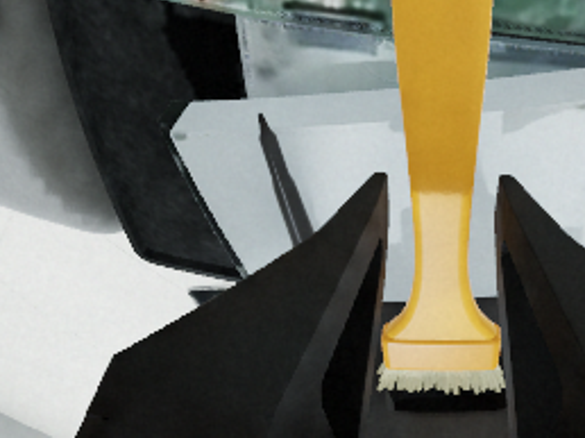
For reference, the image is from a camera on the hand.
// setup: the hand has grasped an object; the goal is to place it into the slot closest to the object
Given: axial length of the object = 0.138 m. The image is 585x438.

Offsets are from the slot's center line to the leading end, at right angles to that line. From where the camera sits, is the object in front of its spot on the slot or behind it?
behind

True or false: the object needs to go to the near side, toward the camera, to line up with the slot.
True

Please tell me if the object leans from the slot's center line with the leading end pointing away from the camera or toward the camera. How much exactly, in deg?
Toward, 10.7 deg

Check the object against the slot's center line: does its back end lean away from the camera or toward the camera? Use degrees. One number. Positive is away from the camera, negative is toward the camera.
10.7

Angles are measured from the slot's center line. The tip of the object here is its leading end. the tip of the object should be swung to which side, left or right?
right

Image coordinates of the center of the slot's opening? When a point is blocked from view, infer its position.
(451, 396)

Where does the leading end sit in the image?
(441, 384)

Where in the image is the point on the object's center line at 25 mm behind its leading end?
(441, 334)

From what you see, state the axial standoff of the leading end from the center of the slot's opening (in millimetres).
6.6 mm

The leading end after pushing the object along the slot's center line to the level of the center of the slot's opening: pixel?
(443, 392)

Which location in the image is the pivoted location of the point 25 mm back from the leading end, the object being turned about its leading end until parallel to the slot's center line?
(431, 349)
